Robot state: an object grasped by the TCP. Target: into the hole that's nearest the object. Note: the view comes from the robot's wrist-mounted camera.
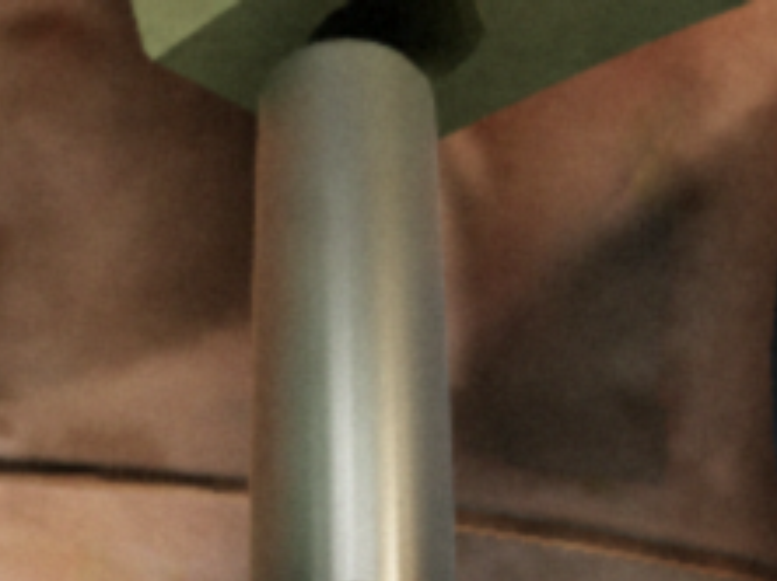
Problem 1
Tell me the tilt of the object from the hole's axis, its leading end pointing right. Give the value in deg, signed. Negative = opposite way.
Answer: +13.1

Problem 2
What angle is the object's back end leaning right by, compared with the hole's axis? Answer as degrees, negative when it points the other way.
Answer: -13.1

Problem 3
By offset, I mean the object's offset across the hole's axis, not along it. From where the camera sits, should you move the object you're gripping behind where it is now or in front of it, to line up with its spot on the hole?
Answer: Behind

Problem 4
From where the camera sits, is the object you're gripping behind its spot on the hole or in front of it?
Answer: In front

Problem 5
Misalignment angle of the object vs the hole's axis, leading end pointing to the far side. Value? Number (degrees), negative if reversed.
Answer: +7.7

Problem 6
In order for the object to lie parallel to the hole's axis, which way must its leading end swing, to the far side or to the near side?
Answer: Near side

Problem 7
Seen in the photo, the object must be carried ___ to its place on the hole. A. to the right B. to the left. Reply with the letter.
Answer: A
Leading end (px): [346, 85]
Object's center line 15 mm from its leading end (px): [349, 356]
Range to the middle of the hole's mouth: 5.8 cm
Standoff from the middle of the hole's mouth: 2.6 mm
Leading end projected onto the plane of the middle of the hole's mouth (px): [331, 47]
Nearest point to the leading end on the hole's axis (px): [410, 81]
